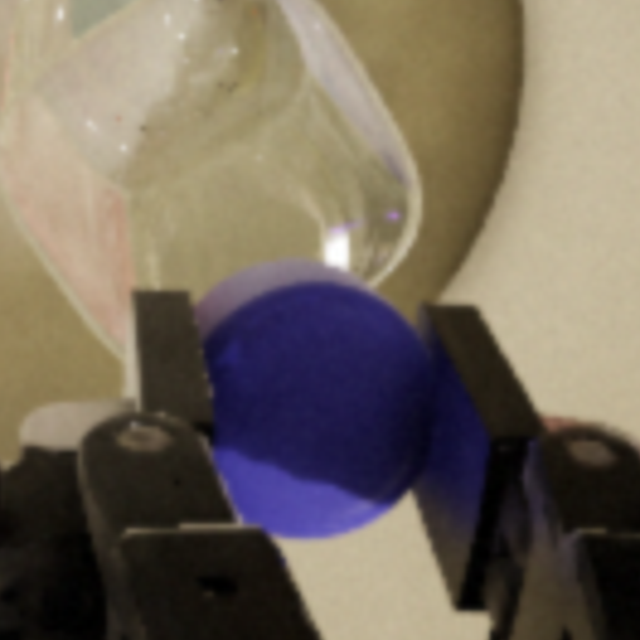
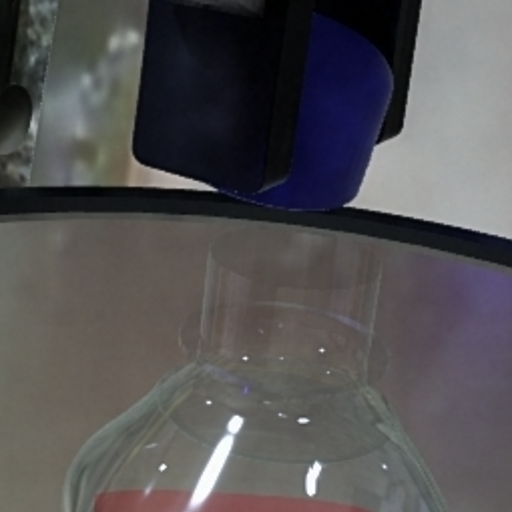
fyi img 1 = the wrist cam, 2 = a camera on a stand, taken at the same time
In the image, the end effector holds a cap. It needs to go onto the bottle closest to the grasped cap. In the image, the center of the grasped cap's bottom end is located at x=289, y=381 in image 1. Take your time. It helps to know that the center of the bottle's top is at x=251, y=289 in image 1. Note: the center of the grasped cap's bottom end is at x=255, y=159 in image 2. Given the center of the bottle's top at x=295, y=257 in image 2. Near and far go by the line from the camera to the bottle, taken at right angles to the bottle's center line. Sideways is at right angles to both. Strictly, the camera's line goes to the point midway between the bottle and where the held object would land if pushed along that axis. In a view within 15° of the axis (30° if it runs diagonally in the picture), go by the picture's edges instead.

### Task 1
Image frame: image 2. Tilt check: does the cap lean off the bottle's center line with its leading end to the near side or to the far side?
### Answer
far side

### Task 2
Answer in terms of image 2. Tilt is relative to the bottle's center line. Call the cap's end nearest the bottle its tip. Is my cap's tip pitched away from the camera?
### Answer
Yes.
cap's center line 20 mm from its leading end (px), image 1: x=318, y=422
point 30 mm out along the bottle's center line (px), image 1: x=286, y=385
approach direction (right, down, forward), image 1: [-0.02, -0.35, 0.94]
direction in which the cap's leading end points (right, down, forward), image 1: [-0.02, -0.15, 0.99]
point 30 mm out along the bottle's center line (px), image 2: x=320, y=61
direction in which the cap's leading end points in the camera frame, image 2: [-0.23, 0.85, 0.47]
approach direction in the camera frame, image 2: [-0.06, 0.92, 0.38]
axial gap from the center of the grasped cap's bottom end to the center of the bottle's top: 14.4 mm
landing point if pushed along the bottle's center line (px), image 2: x=244, y=251
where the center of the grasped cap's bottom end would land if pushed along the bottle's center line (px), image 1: x=272, y=336
